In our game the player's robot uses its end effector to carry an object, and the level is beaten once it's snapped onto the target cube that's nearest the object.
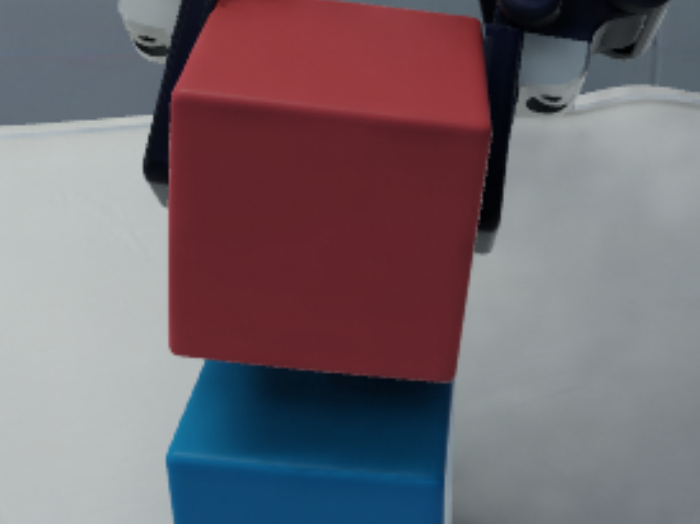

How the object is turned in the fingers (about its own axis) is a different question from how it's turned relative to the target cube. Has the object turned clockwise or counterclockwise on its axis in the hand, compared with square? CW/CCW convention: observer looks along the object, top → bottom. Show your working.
Across its bottom, its midline runs from [189, 281] to [451, 308]
Square in the fingers, that would run from [191, 276] to [451, 314]
So it's rolled about 5° counterclockwise
Final answer: Counterclockwise
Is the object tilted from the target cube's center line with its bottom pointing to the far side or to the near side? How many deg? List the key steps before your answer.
Bottom at [320, 295]
30 mm back along its center line: [331, 152]
If it were straight, that would be at [320, 146]
The difference has a component of 5.3 px to the near side
At about 2.16 px/mm, that's 5.3 / 2.16 = 2.5 mm
Its top leans asin(2.5 / 30) = 5° that way, so its bottom points to the far side
Final answer: Far side, 5 degrees
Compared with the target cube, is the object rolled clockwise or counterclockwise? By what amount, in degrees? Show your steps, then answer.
Across its bottom, its midline runs from [189, 281] to [451, 308]
Matched to the target cube, that would run from [191, 275] to [451, 315]
So it's rolled about 5° counterclockwise
Final answer: Counterclockwise, 5 degrees
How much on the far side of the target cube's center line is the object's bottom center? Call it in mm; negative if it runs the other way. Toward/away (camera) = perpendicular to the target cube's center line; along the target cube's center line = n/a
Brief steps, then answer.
Bottom at [320, 295], target cube at [321, 389]
Gap along the axis ≈ 17.3 mm
Pushed straight on, it lands at [321, 374]
Its miss has a component of 15.4 px to the far side
Scale that way ≈ 2.84 px/mm
Offset = 15.4 / 2.84 = 5.4 mm
Final answer: +5.4
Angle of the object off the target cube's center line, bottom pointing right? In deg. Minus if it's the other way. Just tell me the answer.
-4
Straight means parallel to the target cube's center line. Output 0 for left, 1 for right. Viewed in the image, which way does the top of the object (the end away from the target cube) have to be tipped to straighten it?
0
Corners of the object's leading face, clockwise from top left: [208, 216], [449, 242], [455, 387], [167, 359]
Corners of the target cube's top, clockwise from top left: [222, 314], [458, 332], [444, 479], [161, 454]
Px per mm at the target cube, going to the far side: 2.9
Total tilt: 6 degrees
